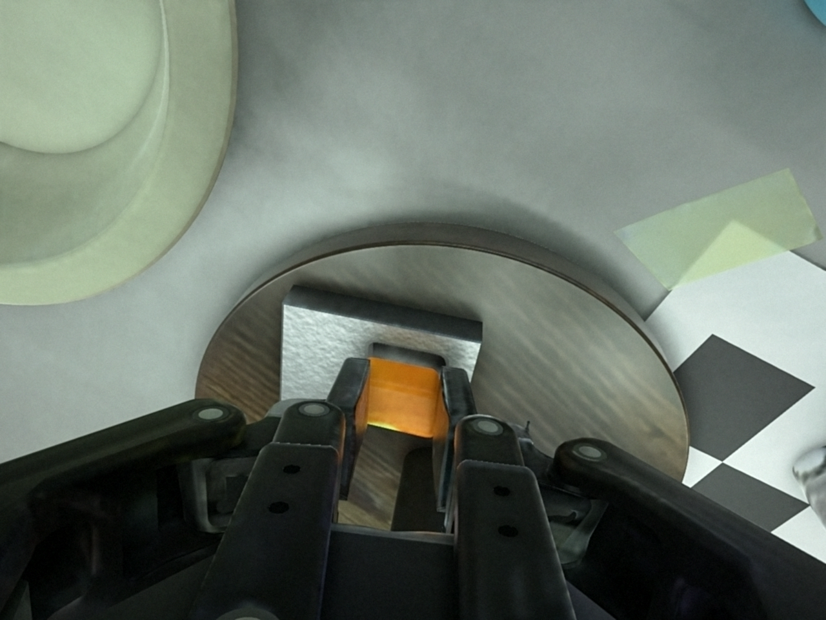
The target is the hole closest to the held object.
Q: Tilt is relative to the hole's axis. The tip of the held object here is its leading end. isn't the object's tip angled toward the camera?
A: no
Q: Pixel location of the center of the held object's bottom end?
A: (402, 384)
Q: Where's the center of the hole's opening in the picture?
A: (406, 372)
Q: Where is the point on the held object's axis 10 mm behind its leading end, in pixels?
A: (396, 405)
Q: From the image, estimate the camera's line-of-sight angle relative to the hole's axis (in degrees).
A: 39°
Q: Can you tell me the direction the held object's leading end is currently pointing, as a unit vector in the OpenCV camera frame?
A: [0.12, -0.45, 0.89]
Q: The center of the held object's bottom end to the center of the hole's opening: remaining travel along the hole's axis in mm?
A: 5 mm
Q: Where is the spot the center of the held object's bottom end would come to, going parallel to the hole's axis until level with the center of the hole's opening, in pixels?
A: (404, 373)
